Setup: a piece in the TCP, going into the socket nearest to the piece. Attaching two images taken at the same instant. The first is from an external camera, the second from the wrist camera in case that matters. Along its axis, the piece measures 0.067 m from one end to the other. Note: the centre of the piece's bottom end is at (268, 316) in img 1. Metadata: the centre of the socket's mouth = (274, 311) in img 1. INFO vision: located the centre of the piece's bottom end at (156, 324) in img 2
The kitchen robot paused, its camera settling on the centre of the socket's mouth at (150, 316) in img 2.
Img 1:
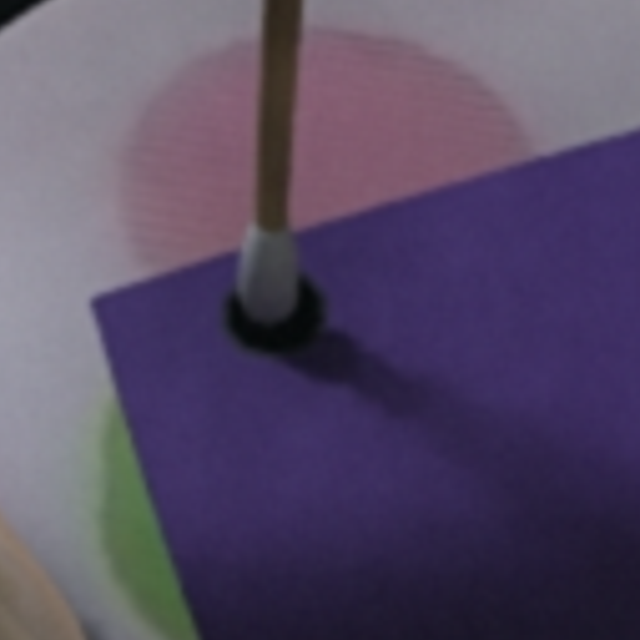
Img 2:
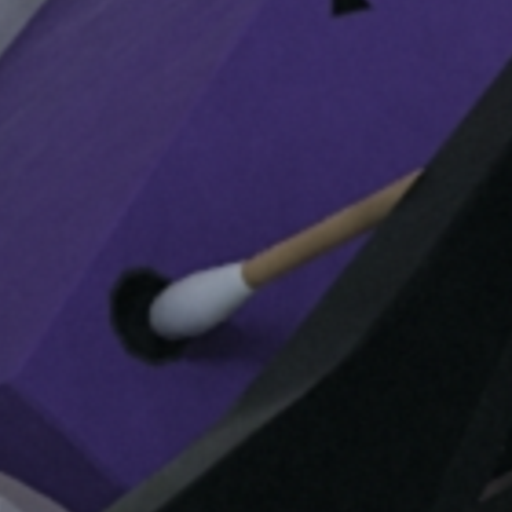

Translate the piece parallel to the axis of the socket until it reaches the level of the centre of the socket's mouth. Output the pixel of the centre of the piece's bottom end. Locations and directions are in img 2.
(151, 326)
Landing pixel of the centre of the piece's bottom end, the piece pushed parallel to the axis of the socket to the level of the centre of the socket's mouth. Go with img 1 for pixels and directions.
(268, 320)
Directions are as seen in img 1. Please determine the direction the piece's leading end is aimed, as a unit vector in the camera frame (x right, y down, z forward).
[-0.22, 0.62, 0.75]
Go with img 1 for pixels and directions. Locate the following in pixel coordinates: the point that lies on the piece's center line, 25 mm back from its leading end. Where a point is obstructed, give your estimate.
(280, 23)
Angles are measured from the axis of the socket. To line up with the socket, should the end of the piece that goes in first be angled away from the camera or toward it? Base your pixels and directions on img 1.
away
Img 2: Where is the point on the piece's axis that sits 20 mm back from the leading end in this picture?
(360, 218)
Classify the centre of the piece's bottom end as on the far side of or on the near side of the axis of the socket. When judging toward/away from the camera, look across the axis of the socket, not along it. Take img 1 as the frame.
near side
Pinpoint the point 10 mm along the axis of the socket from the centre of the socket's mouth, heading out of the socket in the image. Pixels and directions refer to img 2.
(244, 279)
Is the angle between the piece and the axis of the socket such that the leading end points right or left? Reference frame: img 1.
left
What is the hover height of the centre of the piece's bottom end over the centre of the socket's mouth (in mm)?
0.5 mm
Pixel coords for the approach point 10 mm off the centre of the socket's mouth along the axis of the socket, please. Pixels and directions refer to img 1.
(259, 220)
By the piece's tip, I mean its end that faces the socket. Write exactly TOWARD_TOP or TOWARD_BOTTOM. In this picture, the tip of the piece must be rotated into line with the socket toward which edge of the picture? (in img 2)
TOWARD_TOP
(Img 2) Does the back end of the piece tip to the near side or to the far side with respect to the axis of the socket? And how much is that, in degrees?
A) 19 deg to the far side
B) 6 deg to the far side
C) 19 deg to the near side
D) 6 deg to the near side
B
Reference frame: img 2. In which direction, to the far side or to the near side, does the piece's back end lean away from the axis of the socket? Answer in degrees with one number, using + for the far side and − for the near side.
6
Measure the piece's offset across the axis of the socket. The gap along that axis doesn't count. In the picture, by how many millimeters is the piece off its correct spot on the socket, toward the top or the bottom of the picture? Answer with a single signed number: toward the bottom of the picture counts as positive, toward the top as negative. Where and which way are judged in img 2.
+0.7 mm
